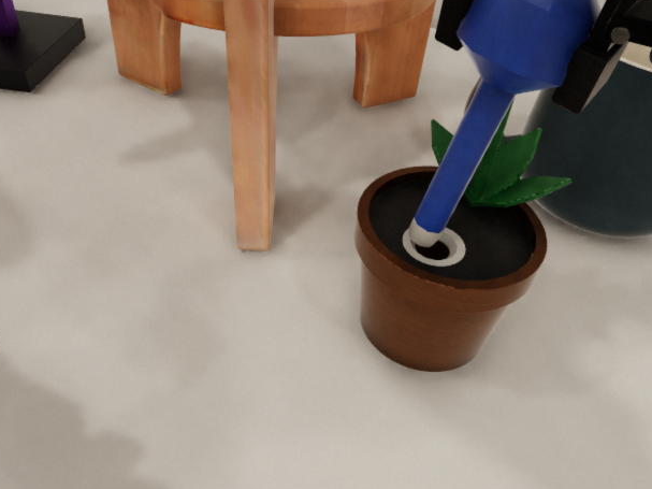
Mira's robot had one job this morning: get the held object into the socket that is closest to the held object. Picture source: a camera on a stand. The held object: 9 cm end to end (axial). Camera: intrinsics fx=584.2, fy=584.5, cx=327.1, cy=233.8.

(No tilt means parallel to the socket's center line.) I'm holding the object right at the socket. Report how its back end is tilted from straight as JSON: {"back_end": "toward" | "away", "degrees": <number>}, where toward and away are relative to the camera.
{"back_end": "away", "degrees": 9}
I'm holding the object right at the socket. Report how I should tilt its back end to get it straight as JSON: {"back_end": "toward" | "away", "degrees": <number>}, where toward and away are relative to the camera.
{"back_end": "toward", "degrees": 9}
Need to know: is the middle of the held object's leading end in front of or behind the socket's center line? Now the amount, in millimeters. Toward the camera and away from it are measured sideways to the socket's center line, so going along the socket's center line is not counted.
in front, 3.1 mm
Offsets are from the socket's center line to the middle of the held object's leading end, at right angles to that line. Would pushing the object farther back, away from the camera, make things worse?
No
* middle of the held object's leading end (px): (420, 239)
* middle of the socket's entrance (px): (433, 243)
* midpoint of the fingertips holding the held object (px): (520, 52)
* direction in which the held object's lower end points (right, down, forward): [-0.30, 0.77, 0.56]
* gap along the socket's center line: 3.0 mm
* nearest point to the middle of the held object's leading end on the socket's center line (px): (435, 237)
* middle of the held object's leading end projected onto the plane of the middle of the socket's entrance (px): (419, 246)
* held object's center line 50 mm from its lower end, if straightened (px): (454, 108)
